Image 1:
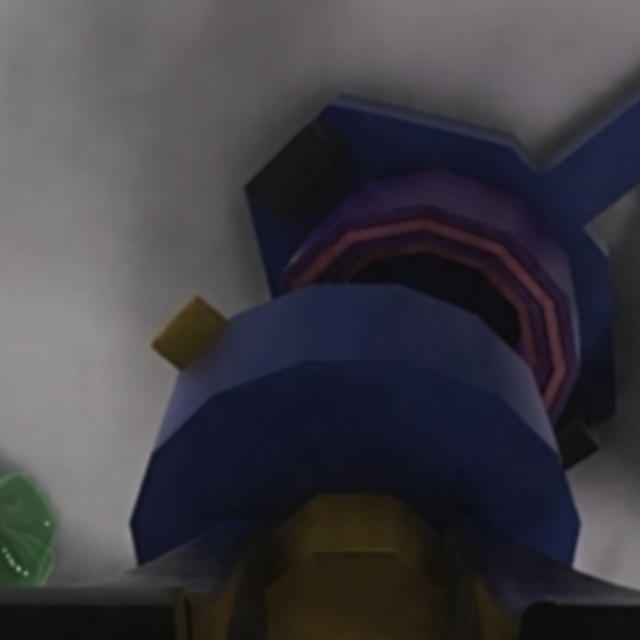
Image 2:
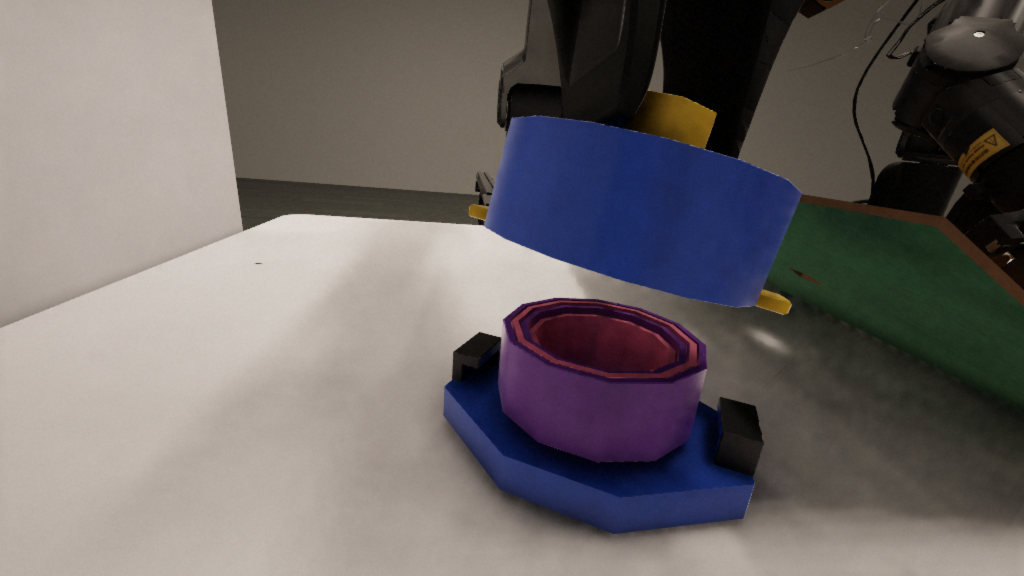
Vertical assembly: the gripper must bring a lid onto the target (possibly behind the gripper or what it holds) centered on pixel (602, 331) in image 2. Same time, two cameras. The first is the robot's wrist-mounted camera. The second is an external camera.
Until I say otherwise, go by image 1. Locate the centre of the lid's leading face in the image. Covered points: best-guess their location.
(355, 463)
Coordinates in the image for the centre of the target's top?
(420, 356)
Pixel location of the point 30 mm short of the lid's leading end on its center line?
(354, 574)
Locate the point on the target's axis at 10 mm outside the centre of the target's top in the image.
(412, 380)
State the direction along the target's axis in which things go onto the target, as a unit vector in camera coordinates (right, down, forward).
[0.23, -0.58, 0.78]
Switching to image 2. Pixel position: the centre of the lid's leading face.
(611, 258)
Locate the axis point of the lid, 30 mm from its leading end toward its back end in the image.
(648, 146)
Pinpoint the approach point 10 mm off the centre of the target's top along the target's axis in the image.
(607, 301)
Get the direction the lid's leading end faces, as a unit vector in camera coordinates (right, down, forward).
[-0.26, 0.94, 0.22]
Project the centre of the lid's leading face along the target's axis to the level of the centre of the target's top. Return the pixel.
(597, 346)
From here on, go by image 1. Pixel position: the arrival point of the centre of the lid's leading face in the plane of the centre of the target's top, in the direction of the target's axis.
(381, 391)
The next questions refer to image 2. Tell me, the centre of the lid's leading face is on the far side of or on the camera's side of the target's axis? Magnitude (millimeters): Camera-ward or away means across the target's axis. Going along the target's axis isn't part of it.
camera's side, 12 mm
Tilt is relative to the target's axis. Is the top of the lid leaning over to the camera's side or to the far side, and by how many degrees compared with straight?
To the far side, 7 degrees.
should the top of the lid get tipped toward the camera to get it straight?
yes
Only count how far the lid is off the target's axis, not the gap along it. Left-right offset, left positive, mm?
1 mm
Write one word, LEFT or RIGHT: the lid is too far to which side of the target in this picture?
LEFT
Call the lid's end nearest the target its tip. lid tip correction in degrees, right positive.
9
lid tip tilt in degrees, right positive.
-9
